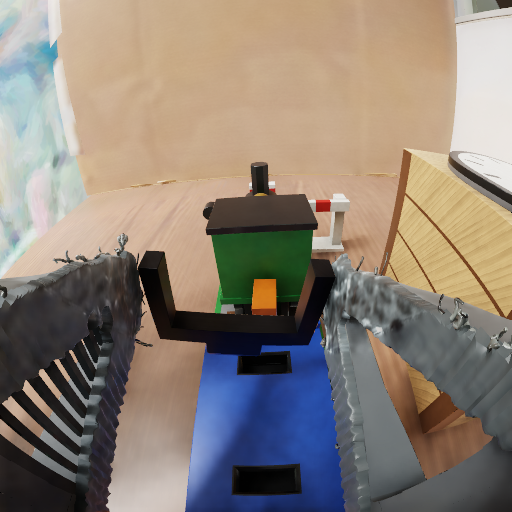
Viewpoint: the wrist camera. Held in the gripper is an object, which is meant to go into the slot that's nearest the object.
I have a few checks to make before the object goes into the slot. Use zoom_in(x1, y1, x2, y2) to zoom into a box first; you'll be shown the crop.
zoom_in(110, 240, 290, 420)
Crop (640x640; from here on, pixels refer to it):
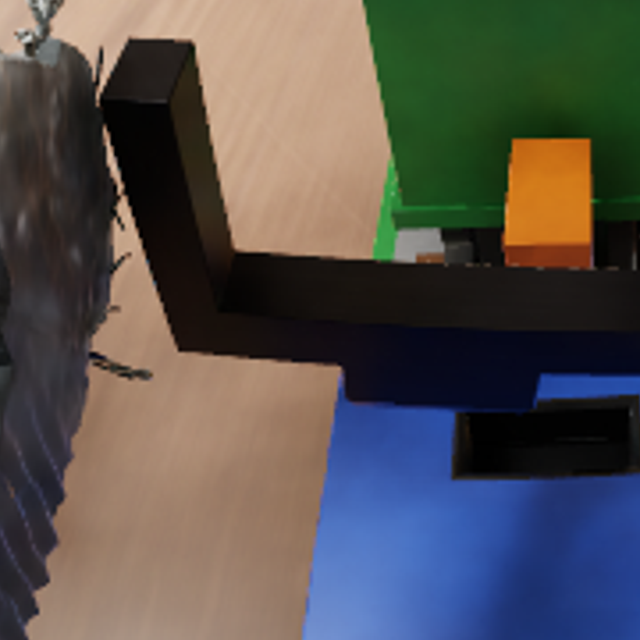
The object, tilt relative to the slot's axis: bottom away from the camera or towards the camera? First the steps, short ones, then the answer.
If it were straight, the object would be seen about 35° from end-on
It's seen about 31° from end-on
Its back end leans 35 - 31 = 4° towards the camera, so its bottom points away from the camera
Answer: away
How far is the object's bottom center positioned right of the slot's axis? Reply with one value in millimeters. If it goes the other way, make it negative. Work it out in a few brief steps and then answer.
Bottom at (441, 386), slot at (548, 437)
Gap along the axis ≈ 17.5 mm
Pushed straight in, it lands at (459, 462)
Its miss has a component of 92.1 px left
Scale that way ≈ 8.05 px/mm
Offset = 92.1 / 8.05 = 11.4 mm
Answer: -11.4
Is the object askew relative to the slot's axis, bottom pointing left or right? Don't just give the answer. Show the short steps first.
Bottom at (441, 386)
30 mm back along its center line: (446, 201)
If it were straight, that would be at (398, 190)
The difference has a component of 46.7 px right
At about 11.66 px/mm, that's 46.7 / 11.66 = 4.0 mm
Its back end leans asin(4.0 / 30) = 8° that way, so its bottom points left
Answer: left
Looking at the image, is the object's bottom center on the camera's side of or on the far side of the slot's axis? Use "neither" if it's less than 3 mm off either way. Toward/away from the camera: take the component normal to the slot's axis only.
neither
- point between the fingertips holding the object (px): (448, 156)
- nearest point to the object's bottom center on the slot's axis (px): (542, 358)
